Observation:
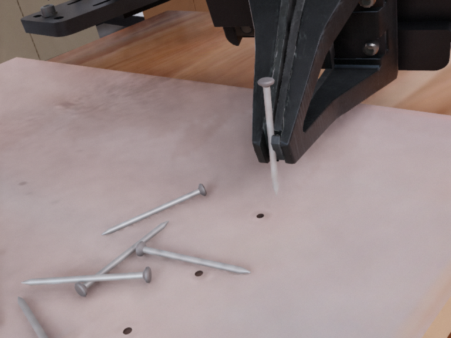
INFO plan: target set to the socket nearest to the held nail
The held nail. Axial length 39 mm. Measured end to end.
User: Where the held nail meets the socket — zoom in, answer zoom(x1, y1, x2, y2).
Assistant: zoom(200, 110, 340, 250)
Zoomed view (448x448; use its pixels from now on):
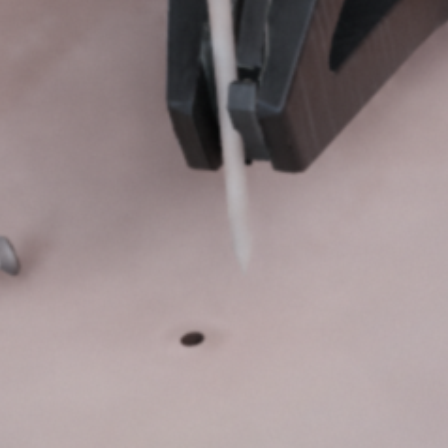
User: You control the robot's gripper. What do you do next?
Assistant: Tilt the held nail's back end 5° to the left, pivoting on its bottom. Move the held nail 6 mm to the left and 1 mm away from the viewer. Then guide it straight in.
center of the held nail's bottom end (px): (244, 274)
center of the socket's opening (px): (192, 339)
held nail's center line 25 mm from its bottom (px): (223, 43)
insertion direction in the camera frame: [0.20, 0.85, 0.48]
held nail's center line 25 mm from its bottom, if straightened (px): (200, 46)
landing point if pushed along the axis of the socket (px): (255, 332)
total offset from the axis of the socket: 6 mm
